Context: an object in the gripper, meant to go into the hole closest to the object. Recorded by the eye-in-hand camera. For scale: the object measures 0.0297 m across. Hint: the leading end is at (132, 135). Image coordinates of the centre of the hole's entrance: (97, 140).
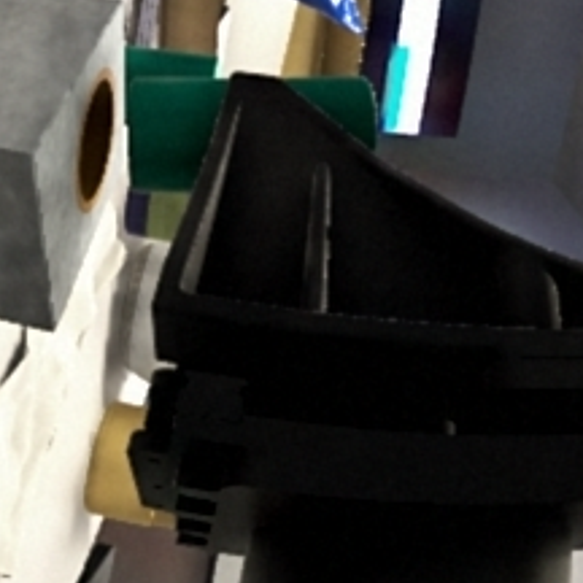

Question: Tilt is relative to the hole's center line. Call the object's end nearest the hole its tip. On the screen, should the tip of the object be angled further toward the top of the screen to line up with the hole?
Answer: Yes

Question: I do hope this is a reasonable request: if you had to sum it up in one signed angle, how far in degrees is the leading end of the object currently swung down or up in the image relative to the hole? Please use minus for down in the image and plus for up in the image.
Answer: -8°

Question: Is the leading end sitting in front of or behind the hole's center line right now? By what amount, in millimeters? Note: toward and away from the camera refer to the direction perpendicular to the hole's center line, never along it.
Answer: Can't tell exactly from this view: probably between 6.0 mm in front and 8.0 mm behind. I'd look again from closer, or from another side.

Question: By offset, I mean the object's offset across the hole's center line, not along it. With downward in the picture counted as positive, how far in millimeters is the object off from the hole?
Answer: -2.7 mm

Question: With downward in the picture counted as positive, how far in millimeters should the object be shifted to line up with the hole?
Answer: +2.7 mm

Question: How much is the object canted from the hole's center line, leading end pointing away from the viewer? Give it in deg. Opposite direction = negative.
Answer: -5

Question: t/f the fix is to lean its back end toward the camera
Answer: true

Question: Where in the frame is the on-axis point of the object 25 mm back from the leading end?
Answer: (230, 135)

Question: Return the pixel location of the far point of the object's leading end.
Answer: (137, 136)

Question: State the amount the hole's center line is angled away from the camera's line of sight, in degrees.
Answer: 77

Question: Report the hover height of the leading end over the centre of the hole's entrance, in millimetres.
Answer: 9.3

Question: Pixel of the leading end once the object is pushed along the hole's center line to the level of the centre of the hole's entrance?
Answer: (97, 129)

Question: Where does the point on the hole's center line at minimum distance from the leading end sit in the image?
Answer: (132, 145)

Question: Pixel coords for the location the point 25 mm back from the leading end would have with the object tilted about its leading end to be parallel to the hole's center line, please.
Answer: (229, 148)
